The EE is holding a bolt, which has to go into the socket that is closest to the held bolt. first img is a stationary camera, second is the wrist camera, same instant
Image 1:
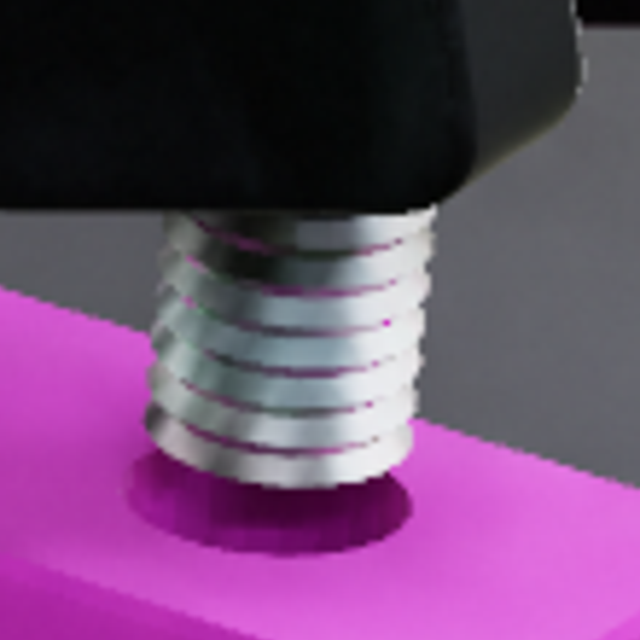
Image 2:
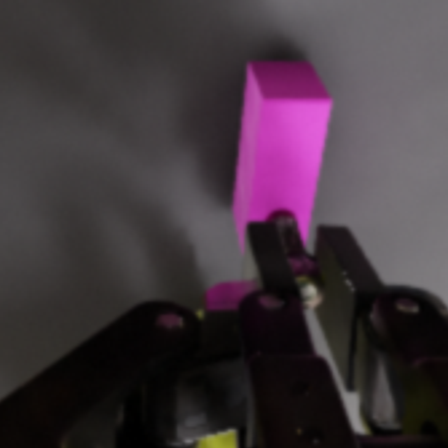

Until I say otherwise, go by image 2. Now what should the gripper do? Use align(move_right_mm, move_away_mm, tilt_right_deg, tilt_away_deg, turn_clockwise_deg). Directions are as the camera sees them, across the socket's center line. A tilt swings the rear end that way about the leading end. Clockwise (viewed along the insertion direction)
align(-0.1, -0.1, 2, -1, 0)
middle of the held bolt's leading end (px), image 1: (277, 426)
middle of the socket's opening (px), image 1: (266, 495)
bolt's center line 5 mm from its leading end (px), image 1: (293, 270)
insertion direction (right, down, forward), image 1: [-0.11, 0.95, 0.29]
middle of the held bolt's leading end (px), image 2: (282, 227)
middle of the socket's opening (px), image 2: (280, 221)
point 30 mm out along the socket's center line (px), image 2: (306, 302)
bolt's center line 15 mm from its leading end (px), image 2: (293, 266)
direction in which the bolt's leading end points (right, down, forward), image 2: [-0.04, -0.53, 0.85]
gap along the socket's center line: 2 mm
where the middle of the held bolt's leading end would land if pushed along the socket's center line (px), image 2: (281, 222)
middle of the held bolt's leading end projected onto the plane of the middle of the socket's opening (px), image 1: (271, 494)
